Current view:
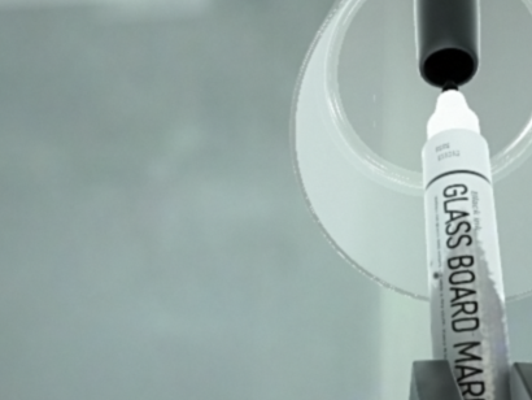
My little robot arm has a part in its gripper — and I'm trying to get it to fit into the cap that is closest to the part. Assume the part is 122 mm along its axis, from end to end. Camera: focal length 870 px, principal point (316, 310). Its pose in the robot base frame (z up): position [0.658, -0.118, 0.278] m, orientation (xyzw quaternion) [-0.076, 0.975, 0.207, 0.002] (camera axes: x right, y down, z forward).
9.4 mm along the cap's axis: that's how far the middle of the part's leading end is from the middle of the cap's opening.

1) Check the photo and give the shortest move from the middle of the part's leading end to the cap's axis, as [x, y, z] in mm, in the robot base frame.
[-1.0, 3.3, -2.4]
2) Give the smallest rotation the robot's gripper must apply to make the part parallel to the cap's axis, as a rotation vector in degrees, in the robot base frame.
[-3, 1, -1]
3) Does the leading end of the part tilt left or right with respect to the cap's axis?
left
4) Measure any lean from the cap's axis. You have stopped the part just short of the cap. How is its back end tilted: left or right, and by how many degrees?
Right, 2°
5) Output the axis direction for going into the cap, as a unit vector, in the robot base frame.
[0.06, -0.58, -0.81]
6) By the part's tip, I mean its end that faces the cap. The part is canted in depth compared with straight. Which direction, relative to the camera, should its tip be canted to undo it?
Toward the camera
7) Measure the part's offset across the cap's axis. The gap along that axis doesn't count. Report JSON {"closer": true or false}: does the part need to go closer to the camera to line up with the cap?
{"closer": false}
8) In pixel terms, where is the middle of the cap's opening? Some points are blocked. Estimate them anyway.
(448, 67)
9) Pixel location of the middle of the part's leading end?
(449, 81)
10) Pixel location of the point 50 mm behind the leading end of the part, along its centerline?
(461, 236)
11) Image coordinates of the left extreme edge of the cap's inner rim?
(423, 69)
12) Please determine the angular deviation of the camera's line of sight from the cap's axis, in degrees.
44°
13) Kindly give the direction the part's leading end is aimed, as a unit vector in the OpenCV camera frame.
[0.03, -0.84, 0.55]
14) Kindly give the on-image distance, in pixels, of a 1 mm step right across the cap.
3.8
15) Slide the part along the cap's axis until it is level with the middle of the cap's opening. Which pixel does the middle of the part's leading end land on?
(448, 55)
